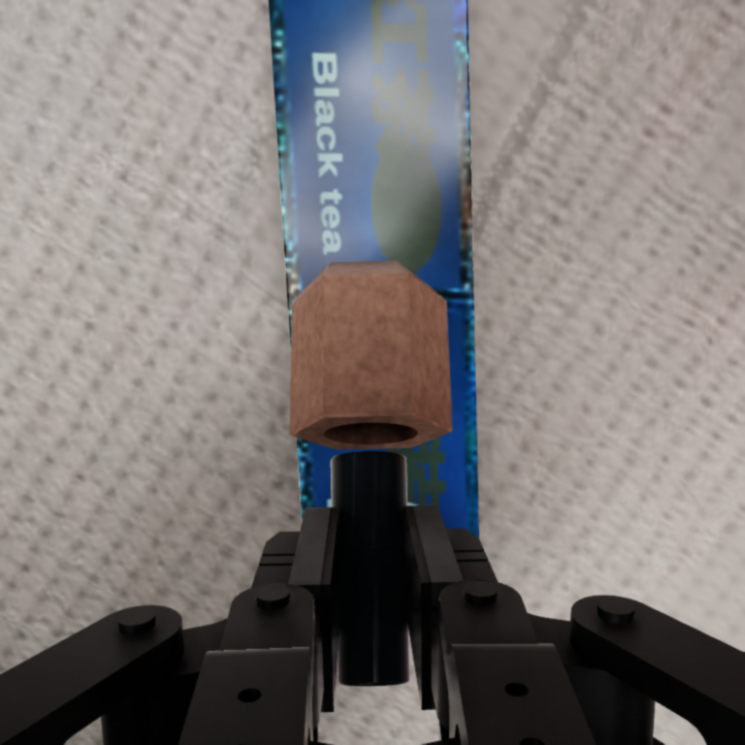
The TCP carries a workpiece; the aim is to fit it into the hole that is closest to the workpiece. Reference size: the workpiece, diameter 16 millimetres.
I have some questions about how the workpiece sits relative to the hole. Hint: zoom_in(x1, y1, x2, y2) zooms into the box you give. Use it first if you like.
zoom_in(180, 360, 540, 720)
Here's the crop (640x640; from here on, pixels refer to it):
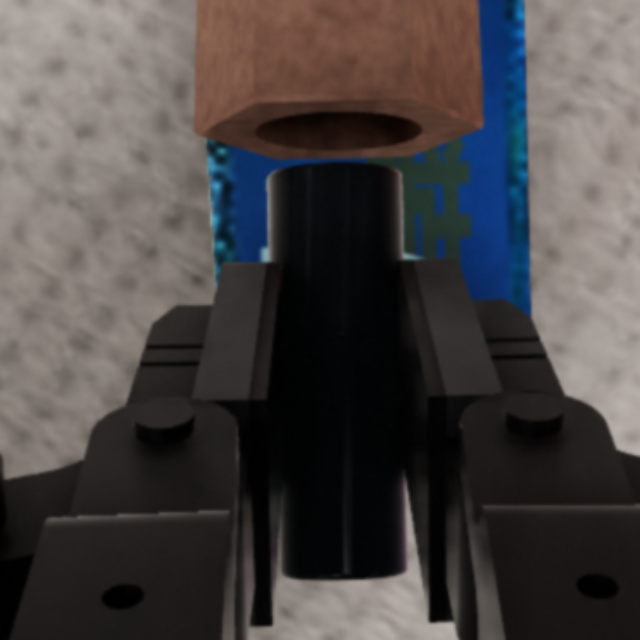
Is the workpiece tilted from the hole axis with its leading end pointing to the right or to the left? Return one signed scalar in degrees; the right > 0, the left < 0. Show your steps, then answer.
Leading end at [334, 174]
30 mm back along its center line: [340, 439]
If it were straight, that would be at [337, 439]
The difference has a component of 2.9 px to the right
At about 8.94 px/mm, that's 2.9 / 8.94 = 0.3 mm
Its rear end leans asin(0.3 / 30) = 1° that way, so its leading end points to the left
=> -1
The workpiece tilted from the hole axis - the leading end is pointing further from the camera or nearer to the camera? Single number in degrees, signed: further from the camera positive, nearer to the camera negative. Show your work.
If it were straight, the workpiece would be seen about 78° from end-on
It's seen about 79° from end-on
Its rear end leans 79 - 78 = 1° further from the camera, so its leading end points nearer to the camera
=> -1
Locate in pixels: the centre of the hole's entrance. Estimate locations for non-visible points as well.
[338, 132]
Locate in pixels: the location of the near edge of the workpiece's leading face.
[334, 161]
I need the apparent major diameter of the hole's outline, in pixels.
168 px
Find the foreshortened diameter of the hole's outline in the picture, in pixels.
39 px
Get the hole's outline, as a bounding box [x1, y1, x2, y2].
[254, 111, 422, 150]
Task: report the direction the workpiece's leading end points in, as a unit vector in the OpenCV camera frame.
[-0.02, -0.95, 0.30]
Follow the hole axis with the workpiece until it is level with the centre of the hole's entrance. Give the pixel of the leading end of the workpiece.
[333, 137]
